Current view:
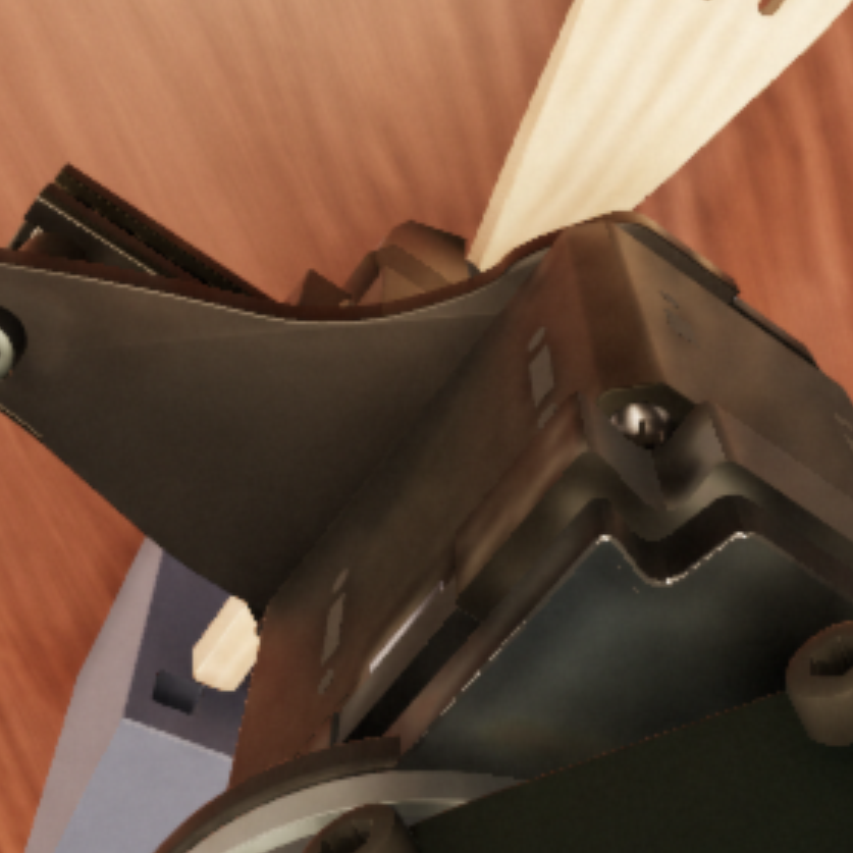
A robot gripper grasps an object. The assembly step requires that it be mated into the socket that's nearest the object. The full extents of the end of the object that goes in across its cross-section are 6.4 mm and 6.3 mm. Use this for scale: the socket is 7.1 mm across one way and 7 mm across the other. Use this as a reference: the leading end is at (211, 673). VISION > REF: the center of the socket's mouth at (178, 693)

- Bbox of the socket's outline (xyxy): [151, 668, 204, 718]
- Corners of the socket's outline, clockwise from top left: (158, 668), (204, 686), (199, 718), (151, 700)
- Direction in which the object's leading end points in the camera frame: [-0.55, 0.78, 0.30]
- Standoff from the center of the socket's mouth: 3 mm
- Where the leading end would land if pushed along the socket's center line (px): (202, 690)

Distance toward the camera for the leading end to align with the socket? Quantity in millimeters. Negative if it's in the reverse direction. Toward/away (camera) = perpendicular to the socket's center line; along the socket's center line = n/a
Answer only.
+3

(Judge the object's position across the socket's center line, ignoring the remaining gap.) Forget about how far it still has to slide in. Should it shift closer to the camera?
Yes

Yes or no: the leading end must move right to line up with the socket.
No

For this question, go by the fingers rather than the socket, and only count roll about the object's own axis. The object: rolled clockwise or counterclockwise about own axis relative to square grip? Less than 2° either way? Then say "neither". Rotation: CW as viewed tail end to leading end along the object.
Counterclockwise

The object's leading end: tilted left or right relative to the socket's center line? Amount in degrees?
7.2° left
